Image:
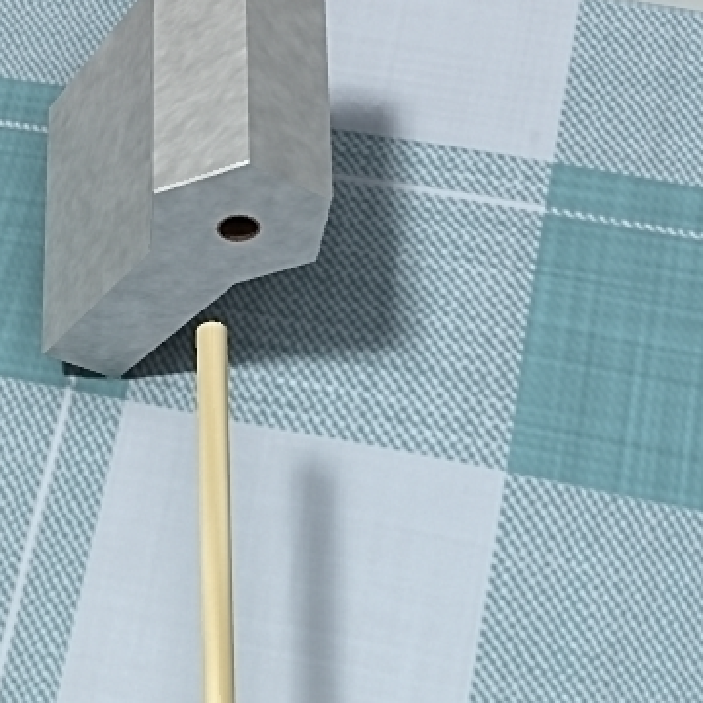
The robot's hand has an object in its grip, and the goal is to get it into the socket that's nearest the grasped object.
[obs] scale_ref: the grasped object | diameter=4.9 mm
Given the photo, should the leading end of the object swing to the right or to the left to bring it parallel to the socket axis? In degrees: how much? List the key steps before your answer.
Leading end at (211, 327)
50 mm back along its center line: (217, 617)
If it were straight, that would be at (214, 608)
The difference has a component of 2.6 px to the right
At about 6.39 px/mm, that's 2.6 / 6.39 = 0.4 mm
Its back end leans asin(0.4 / 50) = 0° that way
Answer: 0°

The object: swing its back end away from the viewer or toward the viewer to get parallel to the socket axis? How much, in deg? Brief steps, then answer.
If it were straight, the object would be seen about 58° from end-on
It's seen about 63° from end-on
Its back end leans 63 - 58 = 5° away from the viewer, so its leading end points toward the viewer
Answer: Toward, 5°

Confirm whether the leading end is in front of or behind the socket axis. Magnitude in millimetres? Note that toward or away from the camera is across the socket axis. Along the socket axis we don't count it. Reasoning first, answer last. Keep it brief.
Leading end at (211, 327), socket at (238, 228)
Gap along the axis ≈ 25.1 mm
Pushed straight in, it lands at (210, 199)
Its miss has a component of 30.0 px toward the viewer
Scale that way ≈ 3.6 px/mm
Offset = 30.0 / 3.6 = 8.3 mm
Answer: In front, 8.3 mm

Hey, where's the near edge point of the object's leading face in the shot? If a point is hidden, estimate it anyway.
(211, 320)

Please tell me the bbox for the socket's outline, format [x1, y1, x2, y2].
[218, 216, 257, 240]

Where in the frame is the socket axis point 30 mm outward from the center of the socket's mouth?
(240, 379)

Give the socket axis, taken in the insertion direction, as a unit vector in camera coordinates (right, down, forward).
[0.00, -0.95, 0.31]

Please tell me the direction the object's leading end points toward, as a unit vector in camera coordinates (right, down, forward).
[-0.01, -0.97, 0.23]

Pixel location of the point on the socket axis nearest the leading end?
(240, 353)
